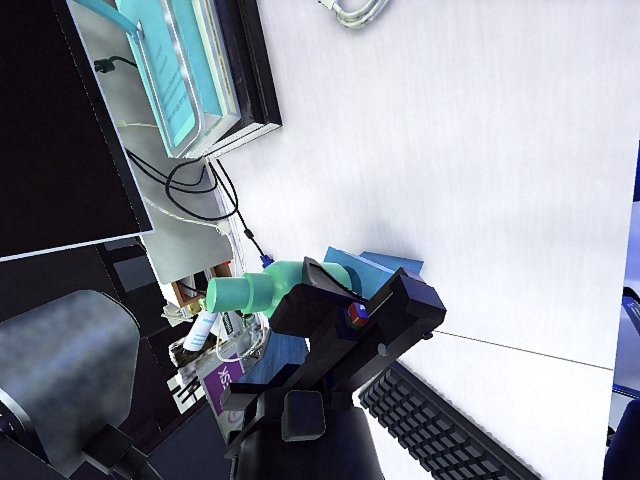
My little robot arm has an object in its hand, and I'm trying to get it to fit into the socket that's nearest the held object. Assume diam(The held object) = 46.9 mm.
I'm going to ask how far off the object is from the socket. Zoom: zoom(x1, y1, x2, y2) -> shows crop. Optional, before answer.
zoom(130, 210, 380, 460)
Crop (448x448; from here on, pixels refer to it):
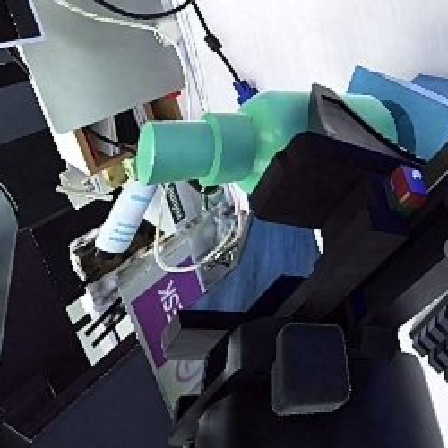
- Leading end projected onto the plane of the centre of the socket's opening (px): (380, 139)
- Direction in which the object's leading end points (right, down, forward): [0.72, 0.12, 0.68]
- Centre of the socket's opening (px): (379, 144)
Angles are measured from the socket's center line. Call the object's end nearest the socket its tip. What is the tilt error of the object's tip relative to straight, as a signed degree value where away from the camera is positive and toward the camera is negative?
+6.5°
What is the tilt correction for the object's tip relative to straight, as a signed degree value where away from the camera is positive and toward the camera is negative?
-6.5°
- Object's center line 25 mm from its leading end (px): (332, 138)
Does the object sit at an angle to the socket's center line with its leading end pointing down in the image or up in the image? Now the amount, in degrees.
Up, 9.2°
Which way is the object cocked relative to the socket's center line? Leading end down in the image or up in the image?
Up
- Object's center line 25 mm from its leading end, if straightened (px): (330, 130)
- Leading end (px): (365, 136)
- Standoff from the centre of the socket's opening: 0.0121 m
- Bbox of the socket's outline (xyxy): [351, 99, 415, 193]
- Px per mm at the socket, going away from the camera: 1.2
